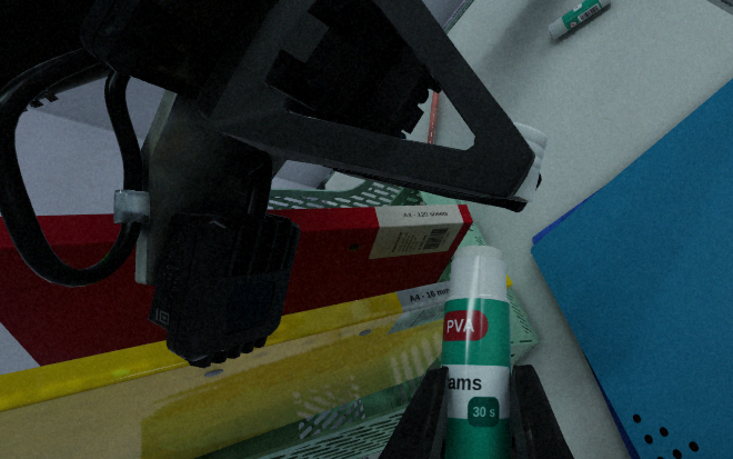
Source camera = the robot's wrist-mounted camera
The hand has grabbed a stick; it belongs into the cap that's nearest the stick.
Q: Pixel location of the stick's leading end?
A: (479, 252)
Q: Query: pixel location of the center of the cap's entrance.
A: (500, 194)
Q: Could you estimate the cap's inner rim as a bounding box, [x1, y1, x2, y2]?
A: [472, 187, 529, 201]
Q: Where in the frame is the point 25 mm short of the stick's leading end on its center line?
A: (476, 336)
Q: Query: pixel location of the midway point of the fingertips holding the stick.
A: (476, 385)
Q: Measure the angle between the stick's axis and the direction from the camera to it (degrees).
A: 72
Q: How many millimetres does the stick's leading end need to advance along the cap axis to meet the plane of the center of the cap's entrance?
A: 19.0 mm
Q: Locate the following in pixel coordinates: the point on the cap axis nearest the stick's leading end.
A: (485, 256)
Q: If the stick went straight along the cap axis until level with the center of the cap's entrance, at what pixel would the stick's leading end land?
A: (493, 194)
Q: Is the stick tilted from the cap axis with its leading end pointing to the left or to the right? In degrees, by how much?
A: 12° left
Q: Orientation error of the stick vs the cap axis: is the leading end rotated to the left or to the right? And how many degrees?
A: 12° left
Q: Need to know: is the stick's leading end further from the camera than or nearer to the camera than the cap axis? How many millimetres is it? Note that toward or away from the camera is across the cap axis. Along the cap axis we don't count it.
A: Hard to tell from this view: probably between 2.0 mm nearer and 15.0 mm further. A closer look or another angle would help.
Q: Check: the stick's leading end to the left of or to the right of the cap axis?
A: left
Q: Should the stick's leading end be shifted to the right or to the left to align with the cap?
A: right
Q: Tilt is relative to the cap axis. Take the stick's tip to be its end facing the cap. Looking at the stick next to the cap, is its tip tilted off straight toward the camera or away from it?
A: Its tip is tilted off away from the camera.
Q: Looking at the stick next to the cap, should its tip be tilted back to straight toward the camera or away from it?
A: Its tip should be tilted back toward the camera.
